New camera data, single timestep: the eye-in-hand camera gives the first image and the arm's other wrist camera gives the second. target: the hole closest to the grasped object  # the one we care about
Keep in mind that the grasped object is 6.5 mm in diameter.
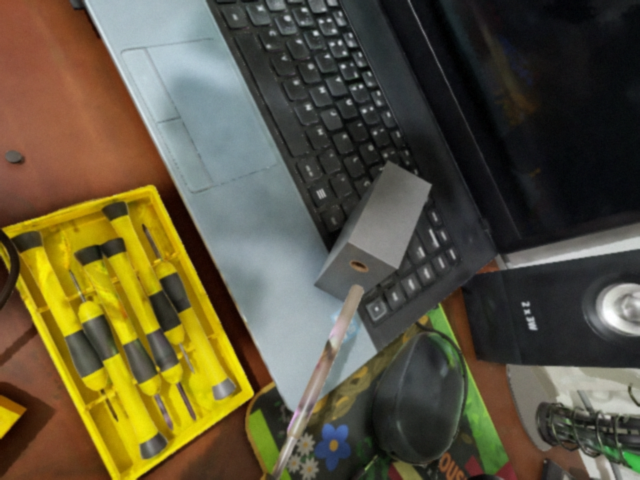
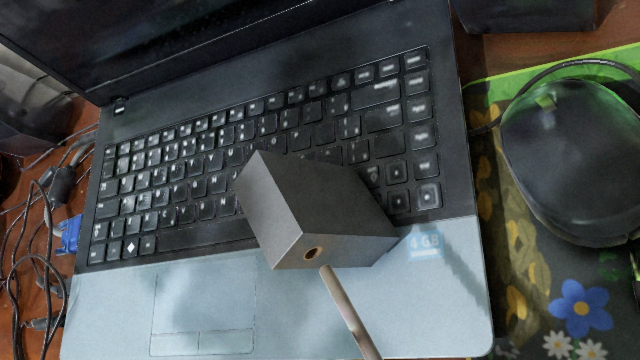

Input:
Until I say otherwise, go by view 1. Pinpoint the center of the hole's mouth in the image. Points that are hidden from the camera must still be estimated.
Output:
(358, 266)
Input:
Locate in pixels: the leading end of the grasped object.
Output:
(358, 287)
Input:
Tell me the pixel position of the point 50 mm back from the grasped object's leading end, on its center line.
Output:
(316, 383)
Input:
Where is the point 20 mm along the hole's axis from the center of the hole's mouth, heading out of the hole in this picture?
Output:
(343, 299)
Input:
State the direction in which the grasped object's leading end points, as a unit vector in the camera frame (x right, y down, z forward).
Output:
[0.42, -0.78, 0.46]
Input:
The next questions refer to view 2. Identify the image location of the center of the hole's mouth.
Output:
(312, 253)
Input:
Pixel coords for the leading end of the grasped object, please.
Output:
(324, 267)
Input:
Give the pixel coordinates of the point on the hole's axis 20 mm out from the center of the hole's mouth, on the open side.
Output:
(331, 287)
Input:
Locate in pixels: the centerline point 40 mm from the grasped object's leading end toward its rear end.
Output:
(365, 343)
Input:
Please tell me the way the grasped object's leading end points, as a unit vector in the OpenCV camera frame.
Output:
[-0.43, -0.70, 0.56]
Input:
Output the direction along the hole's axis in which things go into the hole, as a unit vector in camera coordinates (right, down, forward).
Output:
[-0.44, -0.71, 0.55]
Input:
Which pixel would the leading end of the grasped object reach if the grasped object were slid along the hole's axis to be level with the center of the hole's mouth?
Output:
(313, 248)
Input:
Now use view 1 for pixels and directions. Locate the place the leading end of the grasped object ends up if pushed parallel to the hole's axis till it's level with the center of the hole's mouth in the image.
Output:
(367, 268)
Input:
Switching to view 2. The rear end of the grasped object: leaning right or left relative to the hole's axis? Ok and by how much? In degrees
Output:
Left, 1 degree
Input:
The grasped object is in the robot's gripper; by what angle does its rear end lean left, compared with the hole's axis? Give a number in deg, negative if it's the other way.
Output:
1
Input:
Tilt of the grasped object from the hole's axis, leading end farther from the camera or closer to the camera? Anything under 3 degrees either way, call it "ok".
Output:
ok
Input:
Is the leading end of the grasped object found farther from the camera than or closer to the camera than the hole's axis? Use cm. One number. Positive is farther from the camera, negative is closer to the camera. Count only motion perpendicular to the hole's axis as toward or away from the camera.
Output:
-0.43
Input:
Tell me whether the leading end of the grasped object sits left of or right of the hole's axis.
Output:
Right
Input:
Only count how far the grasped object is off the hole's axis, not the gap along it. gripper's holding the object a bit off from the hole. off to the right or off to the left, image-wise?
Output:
to the right
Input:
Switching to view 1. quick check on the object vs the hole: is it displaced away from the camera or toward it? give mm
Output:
toward the camera, 1.8 mm
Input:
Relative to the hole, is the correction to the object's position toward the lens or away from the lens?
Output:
Away from the lens
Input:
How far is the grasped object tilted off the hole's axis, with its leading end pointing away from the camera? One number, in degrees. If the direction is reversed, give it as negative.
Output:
1
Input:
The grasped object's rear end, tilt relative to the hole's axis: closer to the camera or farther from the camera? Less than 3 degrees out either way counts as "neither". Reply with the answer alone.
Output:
neither
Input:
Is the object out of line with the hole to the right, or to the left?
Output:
right
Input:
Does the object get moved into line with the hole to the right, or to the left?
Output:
left
